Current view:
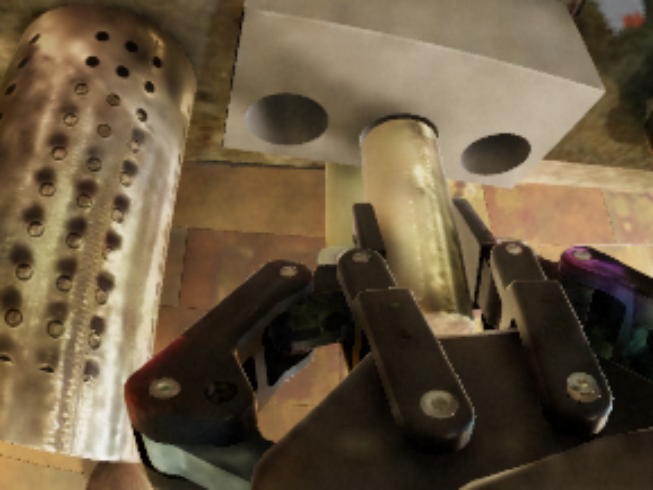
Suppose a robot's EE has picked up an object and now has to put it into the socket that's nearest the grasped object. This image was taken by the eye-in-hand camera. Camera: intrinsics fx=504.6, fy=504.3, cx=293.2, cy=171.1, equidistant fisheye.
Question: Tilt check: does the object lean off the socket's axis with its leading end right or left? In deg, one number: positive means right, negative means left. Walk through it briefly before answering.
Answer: Leading end at (399, 147)
50 mm back along its center line: (416, 256)
If it were straight, that would be at (410, 269)
The difference has a component of 6.8 px right
At about 3.04 px/mm, that's 6.8 / 3.04 = 2.2 mm
Its tail end leans asin(2.2 / 50) = 3° that way, so its leading end points left
Final answer: -3

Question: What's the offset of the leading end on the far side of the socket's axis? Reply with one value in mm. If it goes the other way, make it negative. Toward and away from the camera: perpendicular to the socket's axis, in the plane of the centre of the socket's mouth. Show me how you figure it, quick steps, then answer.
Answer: Leading end at (399, 147), socket at (399, 138)
Gap along the axis ≈ 7.0 mm
Pushed straight in, it lands at (397, 132)
Its miss has a component of 6.2 px closer to the camera
Scale that way ≈ 1.5 px/mm
Offset = 6.2 / 1.5 = 4.1 mm
Final answer: -4.1

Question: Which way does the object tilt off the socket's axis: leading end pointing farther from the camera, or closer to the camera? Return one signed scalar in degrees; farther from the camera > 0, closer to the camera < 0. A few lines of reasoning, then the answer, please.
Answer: If it were straight, the object would be seen about 55° from end-on
It's seen about 45° from end-on
Its tail end leans 55 - 45 = 10° closer to the camera, so its leading end points farther from the camera
Final answer: 10

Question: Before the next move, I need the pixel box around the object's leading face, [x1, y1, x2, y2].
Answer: [360, 117, 437, 173]

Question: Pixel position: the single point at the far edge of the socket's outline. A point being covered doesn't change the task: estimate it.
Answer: (401, 160)

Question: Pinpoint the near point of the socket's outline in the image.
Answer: (396, 113)

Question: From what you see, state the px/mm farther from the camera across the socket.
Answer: 1.5

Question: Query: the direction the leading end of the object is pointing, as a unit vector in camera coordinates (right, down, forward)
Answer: [0.03, -0.72, 0.69]
